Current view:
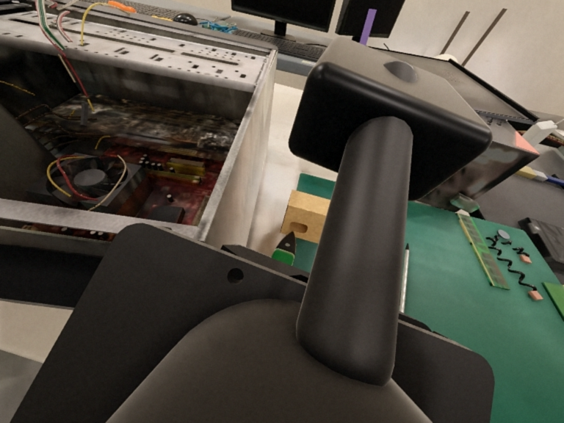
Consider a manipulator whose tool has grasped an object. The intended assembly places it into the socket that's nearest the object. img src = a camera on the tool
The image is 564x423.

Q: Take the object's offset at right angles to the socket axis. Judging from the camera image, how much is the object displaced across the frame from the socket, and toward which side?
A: 6 mm toward the left
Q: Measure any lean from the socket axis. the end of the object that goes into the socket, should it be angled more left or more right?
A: left
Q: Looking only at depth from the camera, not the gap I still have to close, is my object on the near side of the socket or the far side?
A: It's on the far side.
